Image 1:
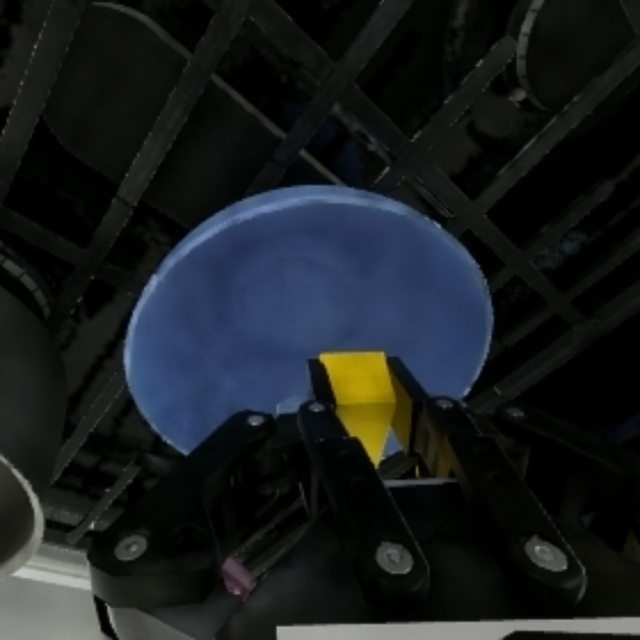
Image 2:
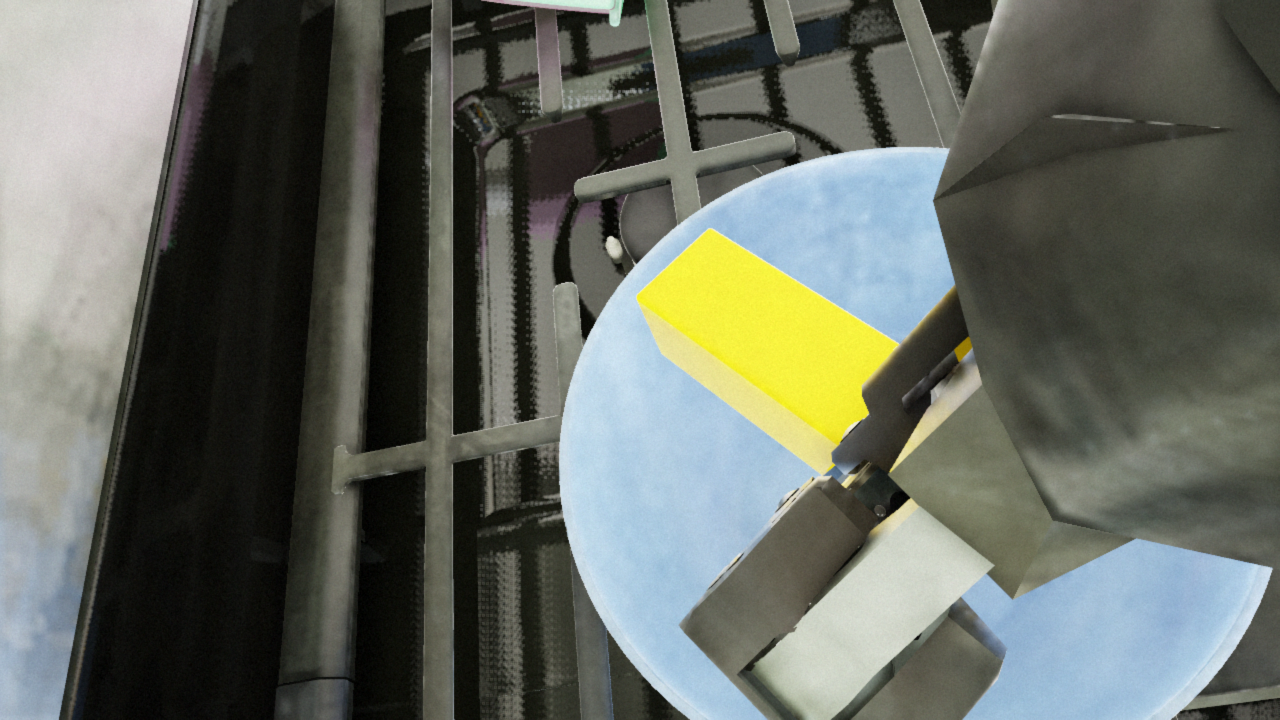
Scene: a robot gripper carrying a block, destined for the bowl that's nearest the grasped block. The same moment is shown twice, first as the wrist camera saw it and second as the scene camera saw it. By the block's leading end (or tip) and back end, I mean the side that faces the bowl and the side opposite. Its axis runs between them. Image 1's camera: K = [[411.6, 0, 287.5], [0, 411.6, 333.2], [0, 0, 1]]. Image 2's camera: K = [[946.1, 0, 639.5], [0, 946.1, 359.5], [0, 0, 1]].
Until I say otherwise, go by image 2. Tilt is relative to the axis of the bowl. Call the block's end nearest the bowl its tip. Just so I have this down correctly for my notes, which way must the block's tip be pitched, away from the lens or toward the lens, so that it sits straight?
Away
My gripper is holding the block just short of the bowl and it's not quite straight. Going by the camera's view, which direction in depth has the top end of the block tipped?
Away from the camera
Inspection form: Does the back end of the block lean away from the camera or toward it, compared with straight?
The back end leans 6° away from the camera.
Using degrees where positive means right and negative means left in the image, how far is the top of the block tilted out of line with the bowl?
-4°
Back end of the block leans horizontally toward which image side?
Left
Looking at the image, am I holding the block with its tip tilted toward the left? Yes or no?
No
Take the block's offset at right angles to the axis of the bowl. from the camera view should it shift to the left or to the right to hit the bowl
to the right
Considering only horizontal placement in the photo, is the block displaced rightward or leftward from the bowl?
It's displaced leftward.
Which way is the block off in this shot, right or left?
It's off to the left.
